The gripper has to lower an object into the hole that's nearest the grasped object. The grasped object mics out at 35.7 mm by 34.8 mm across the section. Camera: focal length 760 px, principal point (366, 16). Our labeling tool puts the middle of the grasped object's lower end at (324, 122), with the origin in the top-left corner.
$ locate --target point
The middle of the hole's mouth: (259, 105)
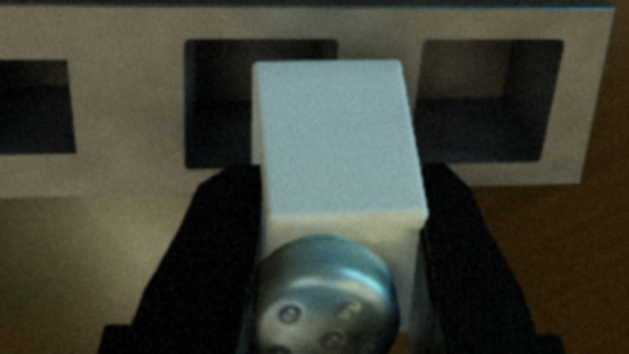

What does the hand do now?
Shift the object 15 mm left and 6 mm to the near side. Then push it straight in.
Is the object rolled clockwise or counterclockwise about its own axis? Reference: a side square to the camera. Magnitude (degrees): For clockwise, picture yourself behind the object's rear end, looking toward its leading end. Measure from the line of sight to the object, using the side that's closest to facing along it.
6 deg clockwise
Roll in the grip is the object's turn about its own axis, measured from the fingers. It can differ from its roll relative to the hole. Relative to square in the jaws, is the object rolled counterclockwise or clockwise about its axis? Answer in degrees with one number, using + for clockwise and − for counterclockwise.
-1
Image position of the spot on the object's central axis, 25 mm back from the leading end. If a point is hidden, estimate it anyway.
(330, 183)
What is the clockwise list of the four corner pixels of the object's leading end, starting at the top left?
(248, 59), (400, 57), (392, 179), (252, 184)
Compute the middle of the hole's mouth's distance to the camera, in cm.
18.6 cm
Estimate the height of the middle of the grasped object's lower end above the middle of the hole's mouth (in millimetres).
1
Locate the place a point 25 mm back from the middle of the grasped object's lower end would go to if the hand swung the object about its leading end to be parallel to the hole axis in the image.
(333, 183)
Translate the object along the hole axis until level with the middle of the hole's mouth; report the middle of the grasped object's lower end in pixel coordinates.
(323, 120)
